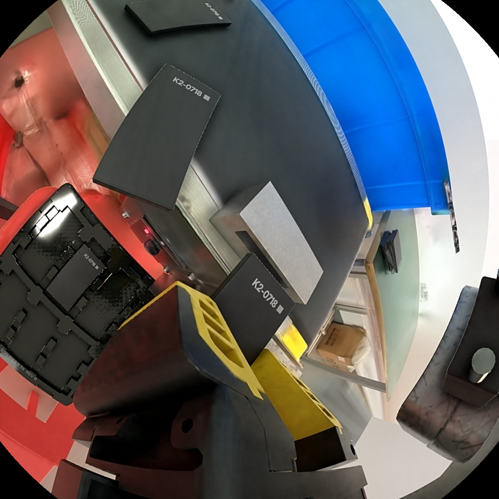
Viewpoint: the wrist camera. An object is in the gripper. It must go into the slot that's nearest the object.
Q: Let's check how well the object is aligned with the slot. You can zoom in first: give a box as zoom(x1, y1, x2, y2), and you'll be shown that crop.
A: zoom(160, 200, 340, 380)
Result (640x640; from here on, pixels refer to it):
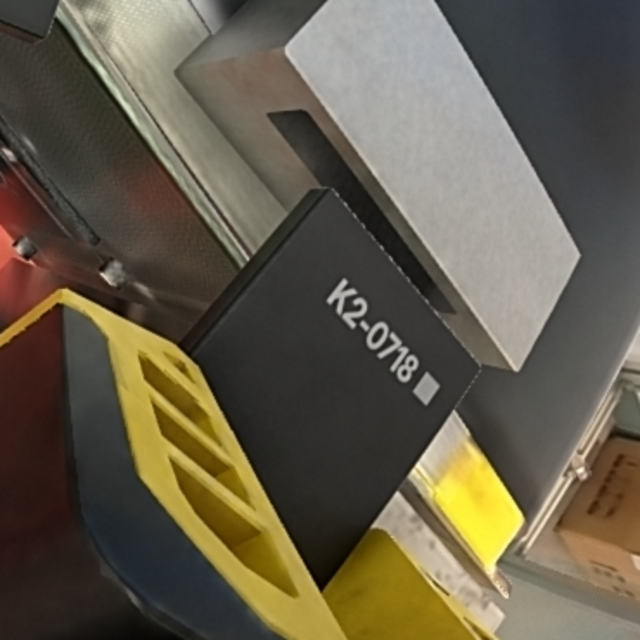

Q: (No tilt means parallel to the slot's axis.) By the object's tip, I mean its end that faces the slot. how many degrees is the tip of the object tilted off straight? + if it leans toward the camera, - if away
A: +2°

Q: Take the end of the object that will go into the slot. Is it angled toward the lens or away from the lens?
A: Toward the lens

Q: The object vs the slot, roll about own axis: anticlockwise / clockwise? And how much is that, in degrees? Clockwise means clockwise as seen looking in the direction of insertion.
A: Anticlockwise, 6°

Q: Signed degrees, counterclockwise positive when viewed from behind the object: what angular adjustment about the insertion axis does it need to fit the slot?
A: -6

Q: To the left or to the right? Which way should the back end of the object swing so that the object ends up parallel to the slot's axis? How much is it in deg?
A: Right, 2°

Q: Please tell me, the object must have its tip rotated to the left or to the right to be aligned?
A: To the left.

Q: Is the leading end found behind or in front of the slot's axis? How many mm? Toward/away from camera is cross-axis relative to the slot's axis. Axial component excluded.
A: Behind, 0.3 mm

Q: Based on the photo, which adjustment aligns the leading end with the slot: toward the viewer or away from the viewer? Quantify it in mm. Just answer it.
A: Toward, 0.3 mm

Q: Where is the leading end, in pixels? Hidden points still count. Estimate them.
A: [403, 283]

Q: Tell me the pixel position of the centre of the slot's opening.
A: [368, 221]

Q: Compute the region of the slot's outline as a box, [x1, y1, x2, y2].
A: [264, 108, 459, 315]

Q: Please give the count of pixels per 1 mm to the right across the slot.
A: 6.1

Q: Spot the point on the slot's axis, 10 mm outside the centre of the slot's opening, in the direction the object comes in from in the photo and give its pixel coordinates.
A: [335, 266]

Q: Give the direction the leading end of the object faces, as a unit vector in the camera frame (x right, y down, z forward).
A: [0.59, -0.70, 0.40]

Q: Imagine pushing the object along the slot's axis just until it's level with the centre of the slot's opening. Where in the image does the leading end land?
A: [420, 257]

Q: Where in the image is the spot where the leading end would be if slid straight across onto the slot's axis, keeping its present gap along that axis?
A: [350, 245]
